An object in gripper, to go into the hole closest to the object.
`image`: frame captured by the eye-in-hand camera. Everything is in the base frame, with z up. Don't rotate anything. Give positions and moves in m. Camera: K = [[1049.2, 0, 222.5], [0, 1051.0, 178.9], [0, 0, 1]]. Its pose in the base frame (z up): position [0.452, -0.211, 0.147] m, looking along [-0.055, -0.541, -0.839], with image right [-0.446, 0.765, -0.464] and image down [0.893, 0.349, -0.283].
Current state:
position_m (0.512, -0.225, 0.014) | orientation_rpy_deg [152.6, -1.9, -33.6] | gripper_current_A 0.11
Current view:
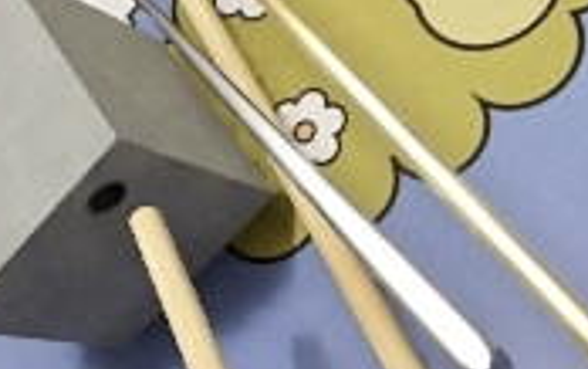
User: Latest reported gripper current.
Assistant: 0.11 A

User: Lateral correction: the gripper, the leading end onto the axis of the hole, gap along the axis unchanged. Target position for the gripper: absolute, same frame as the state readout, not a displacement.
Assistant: (0.517, -0.227, 0.011)
